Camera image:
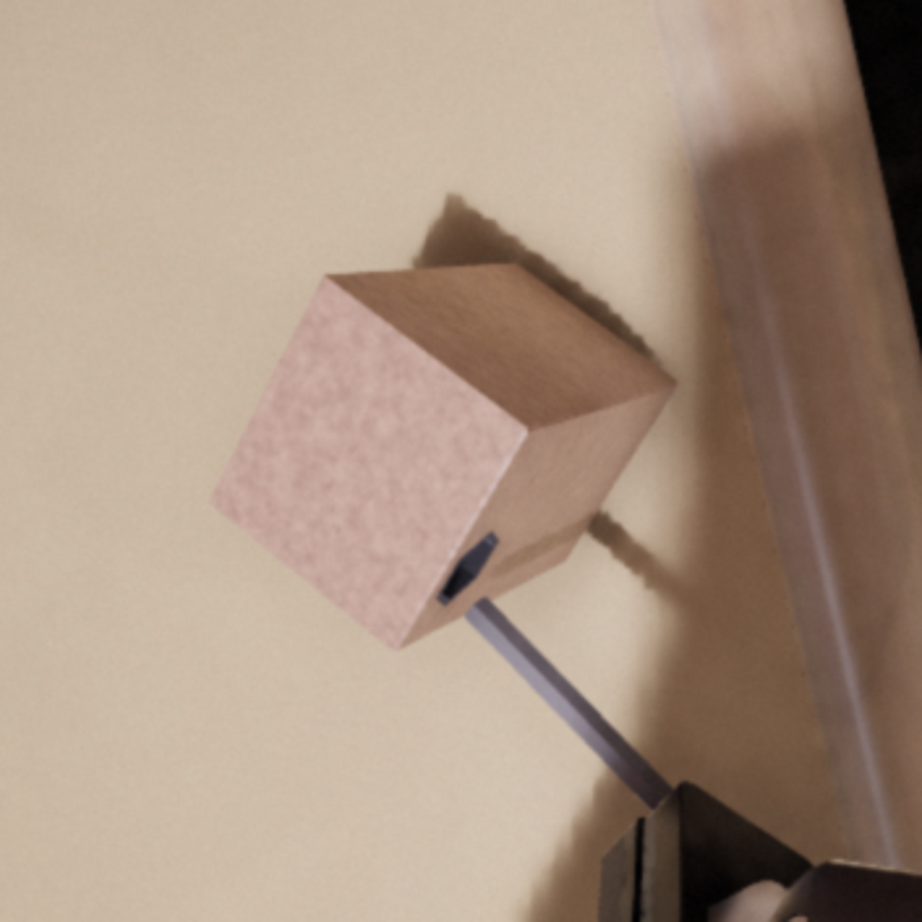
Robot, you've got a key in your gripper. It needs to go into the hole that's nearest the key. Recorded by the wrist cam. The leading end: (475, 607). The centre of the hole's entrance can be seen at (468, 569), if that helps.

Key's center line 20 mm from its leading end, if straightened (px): (596, 702)
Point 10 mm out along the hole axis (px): (528, 616)
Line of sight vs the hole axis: 76 deg
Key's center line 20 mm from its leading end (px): (582, 718)
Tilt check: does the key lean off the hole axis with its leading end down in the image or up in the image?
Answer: Up
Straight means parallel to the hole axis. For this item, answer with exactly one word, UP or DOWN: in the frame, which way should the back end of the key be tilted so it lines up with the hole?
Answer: UP
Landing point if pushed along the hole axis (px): (454, 590)
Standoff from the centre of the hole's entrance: 3.6 mm
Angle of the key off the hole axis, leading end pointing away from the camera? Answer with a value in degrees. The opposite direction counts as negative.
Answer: 1
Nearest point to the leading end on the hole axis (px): (489, 586)
